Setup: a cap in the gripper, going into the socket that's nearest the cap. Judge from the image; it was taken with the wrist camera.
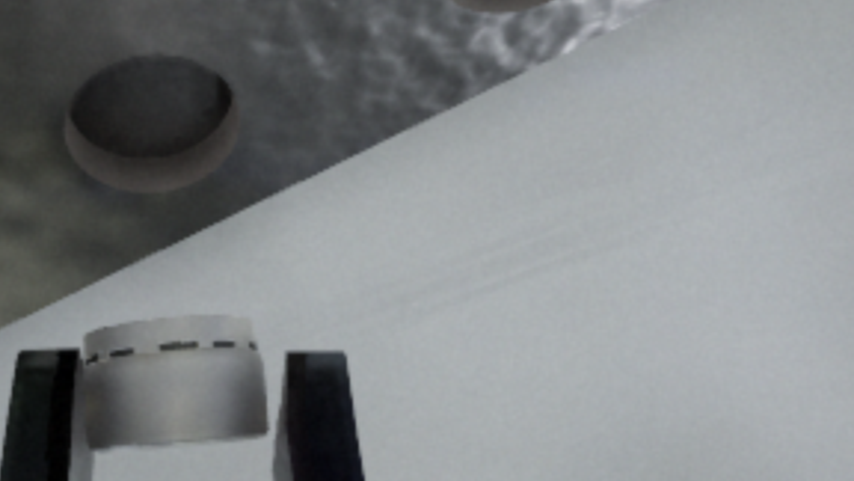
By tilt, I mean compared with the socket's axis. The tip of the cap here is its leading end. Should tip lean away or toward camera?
away

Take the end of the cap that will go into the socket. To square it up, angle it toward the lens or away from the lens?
Away from the lens

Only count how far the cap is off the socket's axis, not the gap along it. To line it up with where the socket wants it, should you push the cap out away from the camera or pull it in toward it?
Pull in
